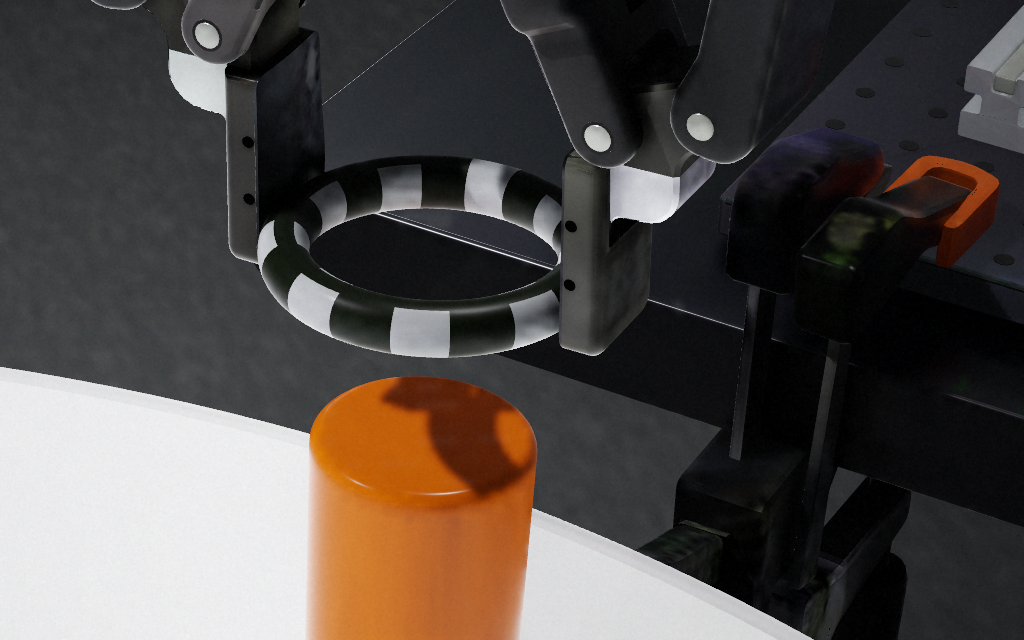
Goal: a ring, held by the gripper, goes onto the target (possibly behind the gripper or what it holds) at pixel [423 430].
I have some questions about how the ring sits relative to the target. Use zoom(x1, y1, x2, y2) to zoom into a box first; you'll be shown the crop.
zoom(280, 110, 740, 570)
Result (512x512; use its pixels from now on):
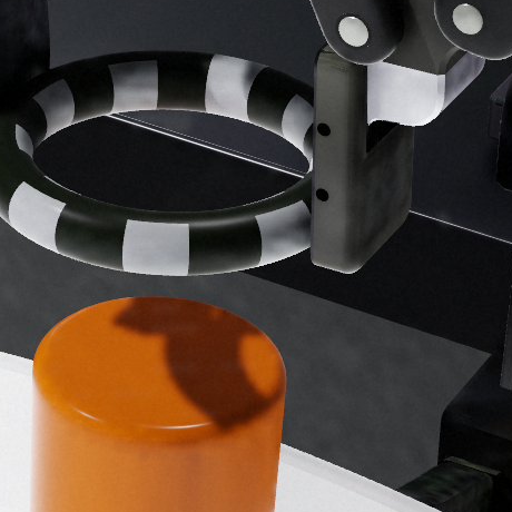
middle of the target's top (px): (160, 356)
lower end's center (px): (170, 186)
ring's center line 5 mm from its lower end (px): (171, 157)
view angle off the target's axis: 56°
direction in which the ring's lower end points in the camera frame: [-0.04, 0.86, 0.50]
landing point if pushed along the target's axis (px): (160, 363)
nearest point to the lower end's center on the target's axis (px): (170, 179)

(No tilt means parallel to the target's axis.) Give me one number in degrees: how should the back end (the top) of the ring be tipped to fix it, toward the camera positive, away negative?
+2°

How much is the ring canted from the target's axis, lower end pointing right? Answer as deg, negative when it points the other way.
1

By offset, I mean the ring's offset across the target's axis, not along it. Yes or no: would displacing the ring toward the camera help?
No

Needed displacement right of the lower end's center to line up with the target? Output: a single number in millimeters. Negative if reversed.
-0.1
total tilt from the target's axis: 2°
